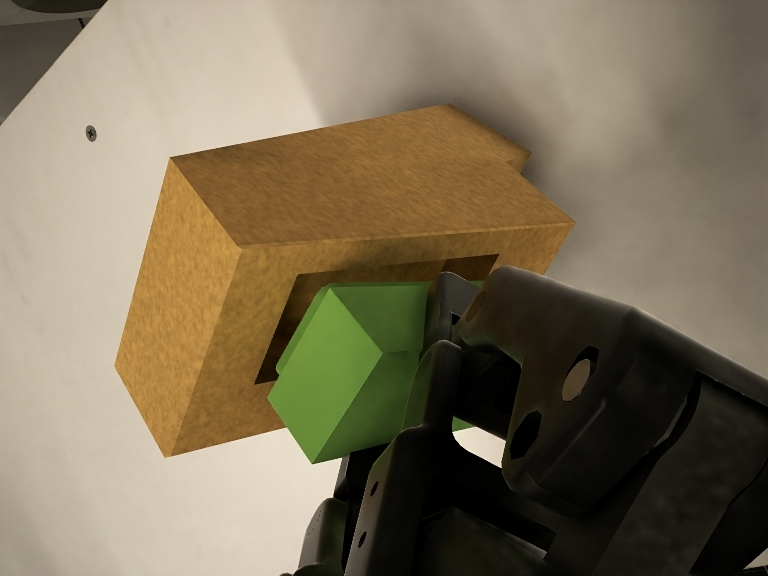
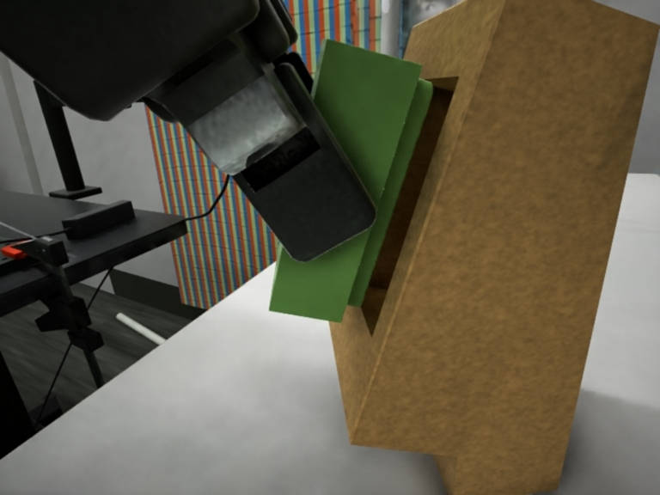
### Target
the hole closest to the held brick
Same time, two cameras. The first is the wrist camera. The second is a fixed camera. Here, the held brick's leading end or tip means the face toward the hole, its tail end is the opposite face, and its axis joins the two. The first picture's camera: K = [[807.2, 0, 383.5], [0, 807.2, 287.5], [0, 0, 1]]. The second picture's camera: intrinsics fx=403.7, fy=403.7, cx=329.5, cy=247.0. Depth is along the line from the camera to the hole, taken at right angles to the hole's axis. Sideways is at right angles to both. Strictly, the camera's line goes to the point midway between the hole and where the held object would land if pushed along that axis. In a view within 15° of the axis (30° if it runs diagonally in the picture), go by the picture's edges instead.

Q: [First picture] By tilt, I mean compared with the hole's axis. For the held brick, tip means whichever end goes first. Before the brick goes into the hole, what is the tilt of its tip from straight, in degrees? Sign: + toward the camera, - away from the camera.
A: +2°
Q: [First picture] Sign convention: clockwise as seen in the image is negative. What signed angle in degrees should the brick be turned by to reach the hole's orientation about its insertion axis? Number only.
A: 7
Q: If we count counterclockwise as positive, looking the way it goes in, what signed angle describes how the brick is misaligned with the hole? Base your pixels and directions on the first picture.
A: -7°
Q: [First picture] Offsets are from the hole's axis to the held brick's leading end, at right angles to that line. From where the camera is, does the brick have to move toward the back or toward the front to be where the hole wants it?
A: back
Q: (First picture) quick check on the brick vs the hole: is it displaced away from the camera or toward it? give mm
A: toward the camera, 2.4 mm
